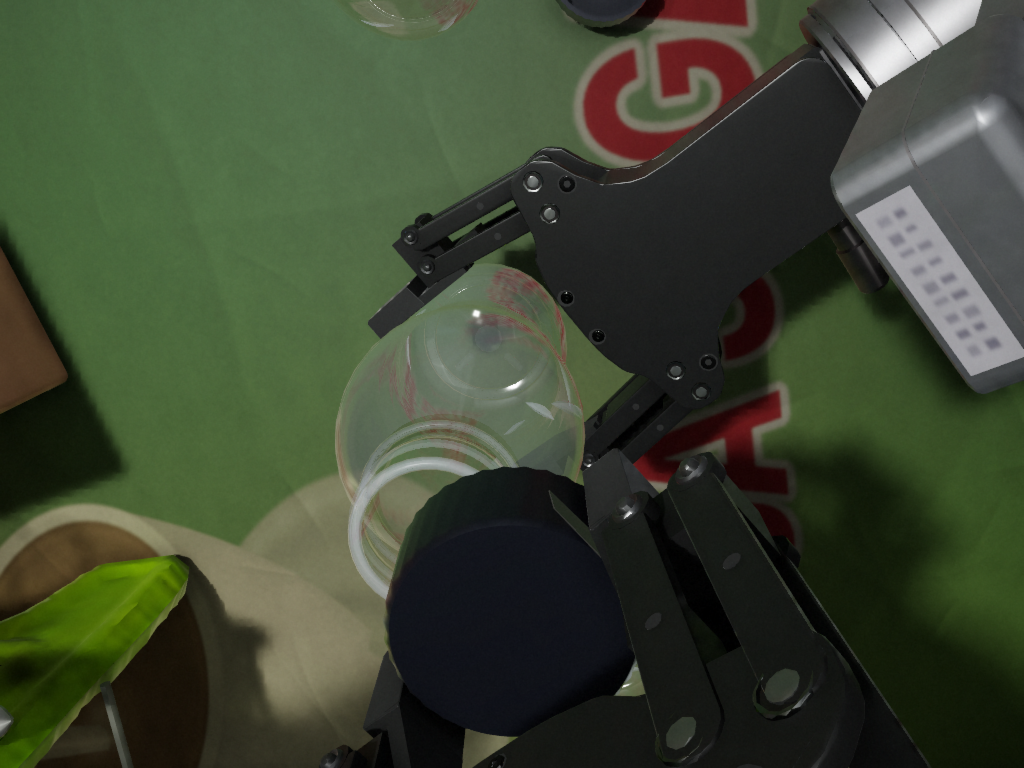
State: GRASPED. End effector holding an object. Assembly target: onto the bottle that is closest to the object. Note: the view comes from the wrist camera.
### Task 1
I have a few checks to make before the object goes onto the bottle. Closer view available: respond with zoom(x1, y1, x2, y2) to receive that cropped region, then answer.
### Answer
zoom(210, 208, 770, 768)
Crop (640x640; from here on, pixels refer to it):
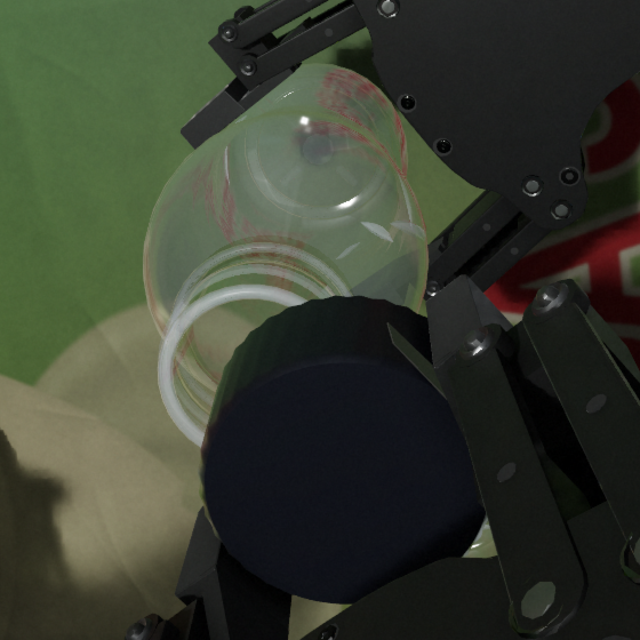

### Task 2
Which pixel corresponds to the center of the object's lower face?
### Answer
(349, 417)

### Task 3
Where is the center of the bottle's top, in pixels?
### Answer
(253, 379)

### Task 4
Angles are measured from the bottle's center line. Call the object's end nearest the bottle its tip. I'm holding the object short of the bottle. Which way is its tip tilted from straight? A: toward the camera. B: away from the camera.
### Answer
A

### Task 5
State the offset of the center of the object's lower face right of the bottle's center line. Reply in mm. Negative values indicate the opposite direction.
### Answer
+16.2

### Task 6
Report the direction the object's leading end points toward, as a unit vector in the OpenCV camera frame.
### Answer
[0.02, -0.34, 0.94]

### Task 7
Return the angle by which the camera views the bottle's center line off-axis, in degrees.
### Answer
25

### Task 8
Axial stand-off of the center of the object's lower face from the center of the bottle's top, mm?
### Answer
22.2 mm

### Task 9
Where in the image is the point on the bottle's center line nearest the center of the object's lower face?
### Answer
(235, 441)

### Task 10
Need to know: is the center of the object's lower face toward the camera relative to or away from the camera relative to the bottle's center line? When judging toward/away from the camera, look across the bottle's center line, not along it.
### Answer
toward

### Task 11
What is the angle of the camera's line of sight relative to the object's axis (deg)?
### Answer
32

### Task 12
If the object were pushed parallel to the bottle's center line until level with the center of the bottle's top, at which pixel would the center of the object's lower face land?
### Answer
(353, 358)

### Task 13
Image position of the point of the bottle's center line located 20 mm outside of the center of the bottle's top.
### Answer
(237, 434)

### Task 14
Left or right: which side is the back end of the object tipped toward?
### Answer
Right
